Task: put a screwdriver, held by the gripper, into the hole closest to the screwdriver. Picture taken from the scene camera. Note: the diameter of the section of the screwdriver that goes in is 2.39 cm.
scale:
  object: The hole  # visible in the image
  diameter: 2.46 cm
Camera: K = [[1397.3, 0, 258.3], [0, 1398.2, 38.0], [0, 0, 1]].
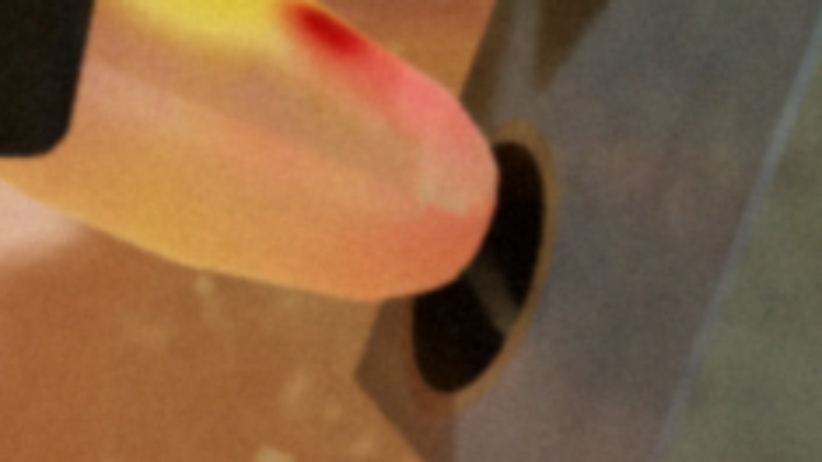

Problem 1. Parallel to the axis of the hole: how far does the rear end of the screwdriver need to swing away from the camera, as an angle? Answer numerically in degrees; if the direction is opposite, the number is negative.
-16.9

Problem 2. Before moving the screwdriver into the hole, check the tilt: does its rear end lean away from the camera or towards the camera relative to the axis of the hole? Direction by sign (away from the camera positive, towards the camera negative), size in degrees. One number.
+16.9

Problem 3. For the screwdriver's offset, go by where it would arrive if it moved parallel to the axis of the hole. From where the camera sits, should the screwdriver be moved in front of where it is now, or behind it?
behind

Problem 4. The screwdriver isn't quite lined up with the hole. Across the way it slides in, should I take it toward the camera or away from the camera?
away

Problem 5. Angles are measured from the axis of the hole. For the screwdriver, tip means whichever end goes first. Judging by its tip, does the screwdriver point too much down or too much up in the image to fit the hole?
down

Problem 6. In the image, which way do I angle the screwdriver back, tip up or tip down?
Tip up

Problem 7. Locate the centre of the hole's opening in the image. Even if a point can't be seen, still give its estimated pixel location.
(473, 264)

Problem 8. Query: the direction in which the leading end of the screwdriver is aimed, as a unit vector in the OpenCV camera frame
[0.92, 0.38, -0.06]

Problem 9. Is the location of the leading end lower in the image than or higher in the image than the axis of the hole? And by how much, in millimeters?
higher, 3.6 mm

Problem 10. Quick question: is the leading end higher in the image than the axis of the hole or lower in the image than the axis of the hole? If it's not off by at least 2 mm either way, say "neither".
higher

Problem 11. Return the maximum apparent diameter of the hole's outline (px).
262 px

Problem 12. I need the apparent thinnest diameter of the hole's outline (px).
112 px

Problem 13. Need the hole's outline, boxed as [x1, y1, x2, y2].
[411, 141, 544, 393]

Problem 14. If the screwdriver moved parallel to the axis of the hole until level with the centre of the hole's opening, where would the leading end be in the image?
(496, 232)

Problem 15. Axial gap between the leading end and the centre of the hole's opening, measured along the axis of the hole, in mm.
1.0 mm
